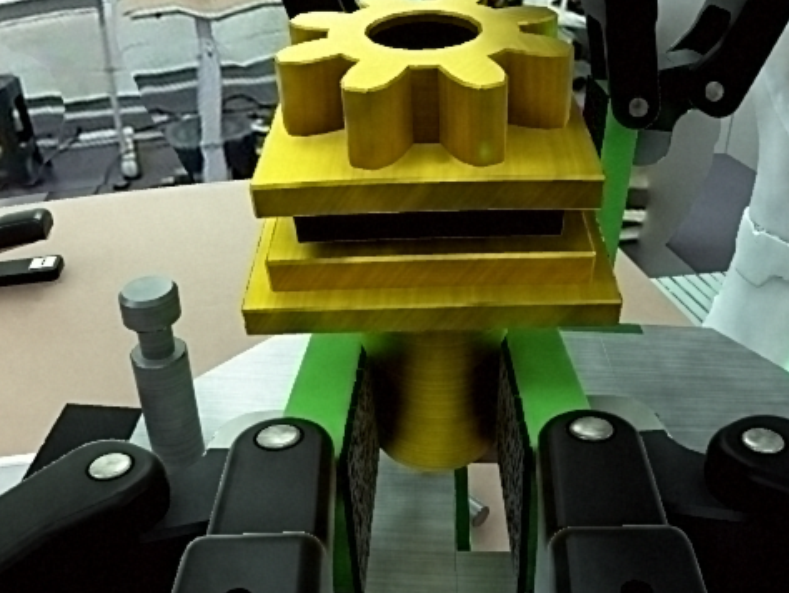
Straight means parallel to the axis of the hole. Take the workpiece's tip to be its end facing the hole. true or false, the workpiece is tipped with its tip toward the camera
false

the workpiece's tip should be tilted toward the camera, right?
yes

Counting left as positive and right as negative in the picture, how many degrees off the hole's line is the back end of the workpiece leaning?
2°

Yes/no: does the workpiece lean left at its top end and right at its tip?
yes

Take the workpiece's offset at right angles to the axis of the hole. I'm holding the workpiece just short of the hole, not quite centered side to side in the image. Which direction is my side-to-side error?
Leftward.

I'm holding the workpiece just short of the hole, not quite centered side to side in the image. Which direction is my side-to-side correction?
Rightward.

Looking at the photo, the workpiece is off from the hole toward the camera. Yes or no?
Yes
